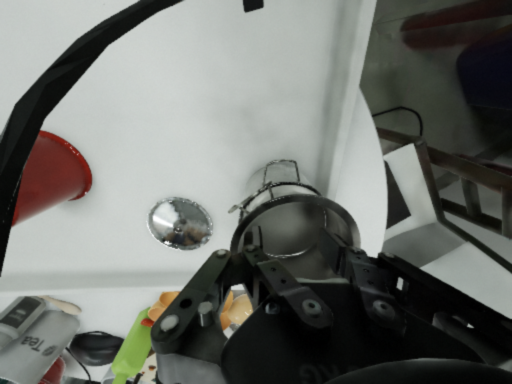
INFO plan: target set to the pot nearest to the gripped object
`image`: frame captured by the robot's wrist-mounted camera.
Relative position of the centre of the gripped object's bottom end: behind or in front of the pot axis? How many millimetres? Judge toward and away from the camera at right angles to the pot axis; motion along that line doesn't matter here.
4.5 mm in front
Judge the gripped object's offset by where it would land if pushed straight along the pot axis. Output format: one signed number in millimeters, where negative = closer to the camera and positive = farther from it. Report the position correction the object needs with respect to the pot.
4.5
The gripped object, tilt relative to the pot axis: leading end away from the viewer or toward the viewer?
away
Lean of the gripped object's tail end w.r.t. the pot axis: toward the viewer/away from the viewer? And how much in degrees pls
4° toward
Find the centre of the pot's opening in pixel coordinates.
(284, 224)
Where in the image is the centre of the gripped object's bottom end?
(285, 223)
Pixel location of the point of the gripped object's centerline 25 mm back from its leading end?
(290, 239)
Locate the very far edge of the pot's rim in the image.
(293, 255)
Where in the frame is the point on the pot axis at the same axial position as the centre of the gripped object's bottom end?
(285, 227)
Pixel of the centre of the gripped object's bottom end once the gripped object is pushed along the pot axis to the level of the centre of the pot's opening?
(284, 221)
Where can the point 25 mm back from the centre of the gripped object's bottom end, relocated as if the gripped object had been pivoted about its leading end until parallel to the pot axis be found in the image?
(290, 240)
